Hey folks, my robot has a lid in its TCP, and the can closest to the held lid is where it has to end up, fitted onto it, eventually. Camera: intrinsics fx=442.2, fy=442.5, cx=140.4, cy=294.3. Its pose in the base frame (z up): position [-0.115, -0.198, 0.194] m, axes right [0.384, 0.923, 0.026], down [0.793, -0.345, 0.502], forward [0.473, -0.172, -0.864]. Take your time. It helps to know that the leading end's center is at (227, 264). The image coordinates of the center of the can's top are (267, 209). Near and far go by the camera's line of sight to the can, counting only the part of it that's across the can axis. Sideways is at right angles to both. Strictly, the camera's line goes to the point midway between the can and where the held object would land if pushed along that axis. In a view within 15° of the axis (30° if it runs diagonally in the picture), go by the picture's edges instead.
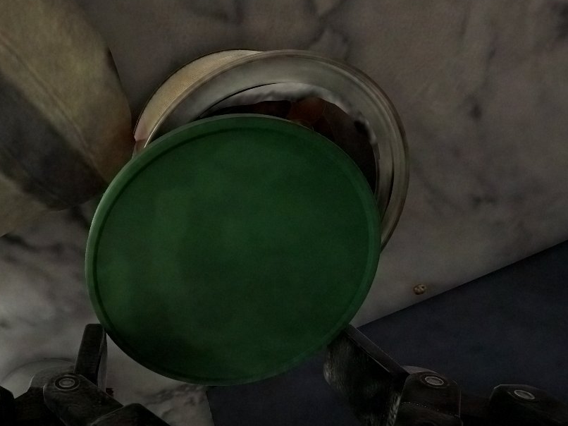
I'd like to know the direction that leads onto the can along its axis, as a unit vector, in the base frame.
[0.00, 0.00, -1.00]

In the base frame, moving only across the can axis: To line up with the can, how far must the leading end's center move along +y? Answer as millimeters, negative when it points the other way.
17.0

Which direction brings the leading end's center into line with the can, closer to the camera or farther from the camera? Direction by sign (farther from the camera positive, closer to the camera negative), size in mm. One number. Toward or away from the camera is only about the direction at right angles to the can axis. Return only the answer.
-8.9

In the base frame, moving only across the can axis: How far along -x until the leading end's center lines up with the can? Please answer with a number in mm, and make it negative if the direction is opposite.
12.5
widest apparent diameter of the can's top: 299 px
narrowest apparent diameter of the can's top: 254 px
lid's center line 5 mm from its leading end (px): (230, 271)
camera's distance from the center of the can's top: 14.4 cm
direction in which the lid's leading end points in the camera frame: [-0.02, -0.49, 0.87]
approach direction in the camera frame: [-0.03, -0.50, 0.86]
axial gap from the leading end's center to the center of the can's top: 1.2 mm
